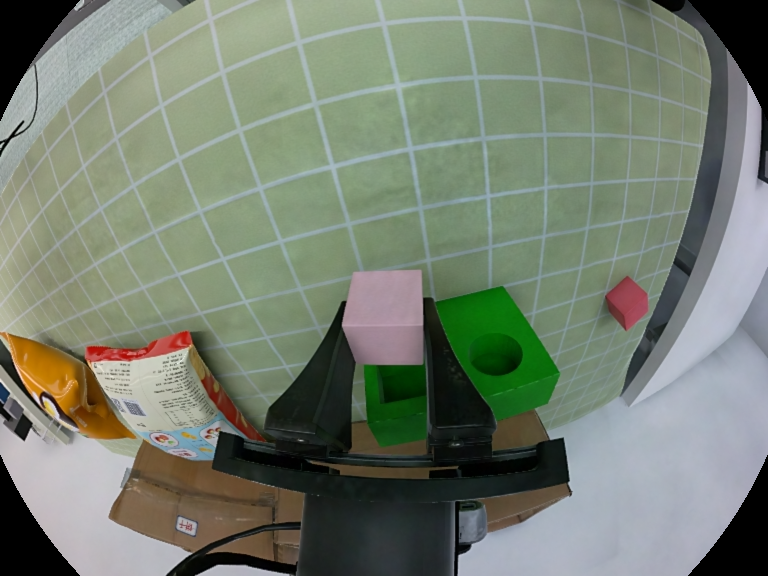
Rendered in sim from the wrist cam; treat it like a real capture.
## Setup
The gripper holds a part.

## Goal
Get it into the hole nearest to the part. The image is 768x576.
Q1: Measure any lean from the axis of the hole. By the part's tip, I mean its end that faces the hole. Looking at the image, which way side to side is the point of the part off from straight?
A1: Left
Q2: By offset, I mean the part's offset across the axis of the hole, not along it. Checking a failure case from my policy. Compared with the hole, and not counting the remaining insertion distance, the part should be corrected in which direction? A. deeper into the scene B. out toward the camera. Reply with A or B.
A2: B
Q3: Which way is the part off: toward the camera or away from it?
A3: Away from the camera, 3.1 mm.
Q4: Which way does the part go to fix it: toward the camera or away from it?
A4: Toward the camera, 3.1 mm.
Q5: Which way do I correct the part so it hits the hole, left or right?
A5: right
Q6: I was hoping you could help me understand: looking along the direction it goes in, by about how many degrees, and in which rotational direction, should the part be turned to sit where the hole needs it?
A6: 11° counterclockwise
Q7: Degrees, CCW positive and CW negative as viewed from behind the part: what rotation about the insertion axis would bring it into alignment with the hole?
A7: 11°
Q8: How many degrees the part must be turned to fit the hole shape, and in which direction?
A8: 11° counterclockwise
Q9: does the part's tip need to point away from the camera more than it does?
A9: no
